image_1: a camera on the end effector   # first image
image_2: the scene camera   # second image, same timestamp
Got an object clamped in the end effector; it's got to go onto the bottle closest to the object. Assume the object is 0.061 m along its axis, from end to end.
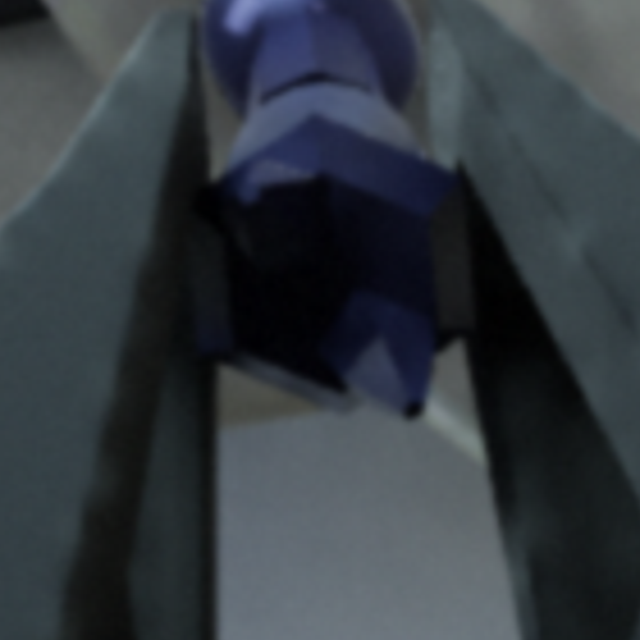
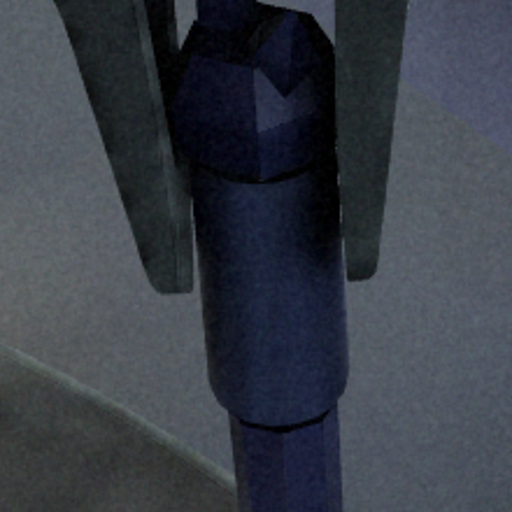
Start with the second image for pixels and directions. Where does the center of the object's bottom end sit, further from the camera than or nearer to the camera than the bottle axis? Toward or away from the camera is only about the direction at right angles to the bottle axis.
Further
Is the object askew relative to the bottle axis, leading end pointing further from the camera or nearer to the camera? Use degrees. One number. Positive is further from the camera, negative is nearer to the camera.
9.9
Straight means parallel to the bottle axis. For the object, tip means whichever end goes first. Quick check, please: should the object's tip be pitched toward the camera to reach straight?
Yes
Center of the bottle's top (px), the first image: (319, 142)
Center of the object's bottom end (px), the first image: (325, 176)
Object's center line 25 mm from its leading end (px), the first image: (327, 214)
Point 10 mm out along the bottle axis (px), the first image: (321, 169)
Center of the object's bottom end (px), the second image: (279, 375)
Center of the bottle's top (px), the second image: (282, 400)
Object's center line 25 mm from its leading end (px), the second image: (268, 240)
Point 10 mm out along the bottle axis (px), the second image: (278, 342)
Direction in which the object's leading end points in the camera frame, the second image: [0.04, 0.72, 0.69]
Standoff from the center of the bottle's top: 2 mm
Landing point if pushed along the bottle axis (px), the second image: (280, 387)
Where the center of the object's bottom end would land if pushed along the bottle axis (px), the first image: (325, 170)
